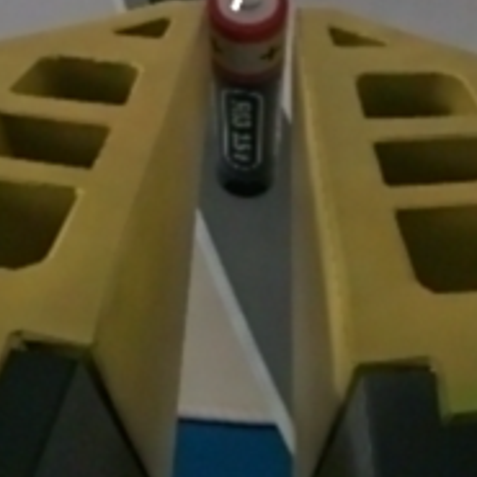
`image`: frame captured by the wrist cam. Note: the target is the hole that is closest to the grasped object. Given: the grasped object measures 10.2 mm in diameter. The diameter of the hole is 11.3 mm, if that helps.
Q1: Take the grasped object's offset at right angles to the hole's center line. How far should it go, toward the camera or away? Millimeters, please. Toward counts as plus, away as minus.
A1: -1.5 mm

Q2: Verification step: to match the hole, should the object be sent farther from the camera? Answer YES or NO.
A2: YES

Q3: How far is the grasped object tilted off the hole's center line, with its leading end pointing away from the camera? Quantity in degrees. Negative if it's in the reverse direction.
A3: -4

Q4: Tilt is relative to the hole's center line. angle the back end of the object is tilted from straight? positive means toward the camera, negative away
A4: -4°

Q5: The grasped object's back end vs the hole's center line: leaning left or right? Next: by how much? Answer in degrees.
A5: Left, 1°
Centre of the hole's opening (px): (246, 170)
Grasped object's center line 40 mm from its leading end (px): (247, 16)
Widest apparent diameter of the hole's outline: 63 px
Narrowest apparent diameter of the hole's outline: 55 px
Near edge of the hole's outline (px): (245, 198)
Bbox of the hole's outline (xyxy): [215, 143, 277, 198]
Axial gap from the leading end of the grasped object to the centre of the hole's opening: 10.8 mm
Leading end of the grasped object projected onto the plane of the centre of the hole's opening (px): (246, 178)
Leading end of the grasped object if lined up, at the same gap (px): (247, 148)
